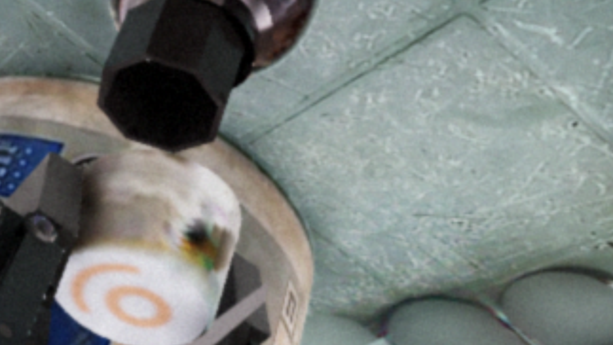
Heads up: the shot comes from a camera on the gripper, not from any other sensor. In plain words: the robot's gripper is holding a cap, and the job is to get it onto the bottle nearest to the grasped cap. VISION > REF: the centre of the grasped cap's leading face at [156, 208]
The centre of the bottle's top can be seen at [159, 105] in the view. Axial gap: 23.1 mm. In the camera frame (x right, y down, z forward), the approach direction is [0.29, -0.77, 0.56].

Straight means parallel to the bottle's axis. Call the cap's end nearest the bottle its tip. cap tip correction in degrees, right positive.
2
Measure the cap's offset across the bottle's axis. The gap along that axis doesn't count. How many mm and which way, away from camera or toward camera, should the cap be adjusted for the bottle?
1.3 mm toward the camera.
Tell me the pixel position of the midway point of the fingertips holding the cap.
[131, 242]
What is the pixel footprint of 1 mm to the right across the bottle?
5.1
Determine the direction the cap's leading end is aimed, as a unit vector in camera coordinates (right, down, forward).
[0.26, -0.78, 0.57]
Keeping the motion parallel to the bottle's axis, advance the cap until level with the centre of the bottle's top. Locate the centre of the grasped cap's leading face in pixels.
[187, 120]
